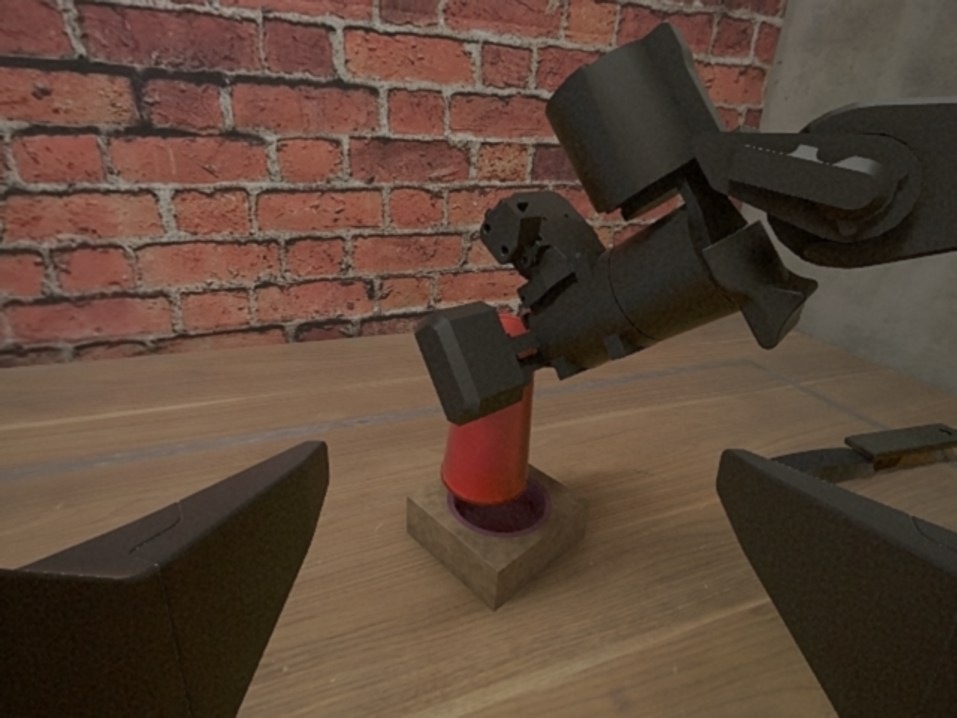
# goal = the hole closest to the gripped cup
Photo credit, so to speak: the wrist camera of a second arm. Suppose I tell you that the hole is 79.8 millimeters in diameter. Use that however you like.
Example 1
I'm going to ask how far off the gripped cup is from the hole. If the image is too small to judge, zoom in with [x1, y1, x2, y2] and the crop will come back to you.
[400, 390, 600, 590]
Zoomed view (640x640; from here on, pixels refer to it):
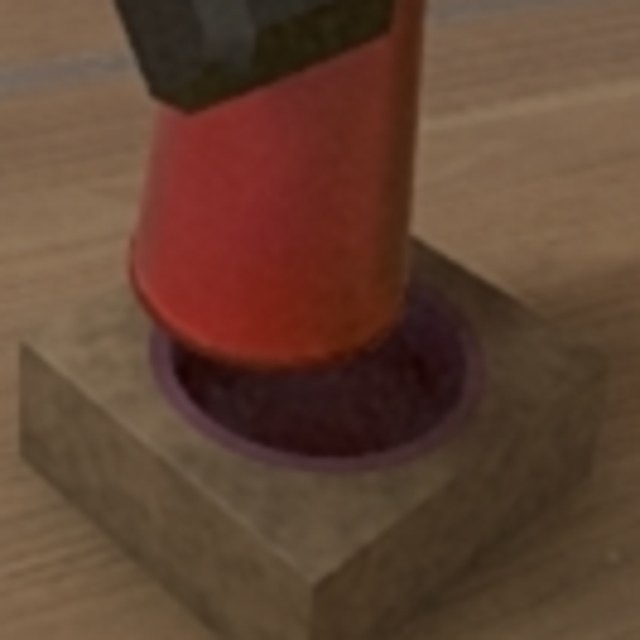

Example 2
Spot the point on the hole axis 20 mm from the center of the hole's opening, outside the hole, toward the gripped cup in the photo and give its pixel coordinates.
(323, 289)

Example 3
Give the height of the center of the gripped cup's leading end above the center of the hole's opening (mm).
24 mm

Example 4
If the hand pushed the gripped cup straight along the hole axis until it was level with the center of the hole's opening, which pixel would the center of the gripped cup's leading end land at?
(263, 342)

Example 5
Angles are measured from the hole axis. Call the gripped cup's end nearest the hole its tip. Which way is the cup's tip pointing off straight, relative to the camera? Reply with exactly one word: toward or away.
away

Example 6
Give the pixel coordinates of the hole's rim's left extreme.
(170, 334)

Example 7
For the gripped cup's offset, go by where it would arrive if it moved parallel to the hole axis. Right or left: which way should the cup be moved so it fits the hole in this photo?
right

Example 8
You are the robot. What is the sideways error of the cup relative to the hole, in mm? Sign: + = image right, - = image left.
-15 mm

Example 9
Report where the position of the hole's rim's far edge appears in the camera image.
(323, 259)

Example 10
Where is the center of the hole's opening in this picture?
(317, 349)

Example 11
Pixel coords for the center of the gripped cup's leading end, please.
(268, 270)

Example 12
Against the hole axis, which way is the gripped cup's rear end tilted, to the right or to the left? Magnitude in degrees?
Right, 2.1 degrees

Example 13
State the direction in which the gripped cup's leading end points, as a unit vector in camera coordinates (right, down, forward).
[-0.09, 0.88, 0.47]
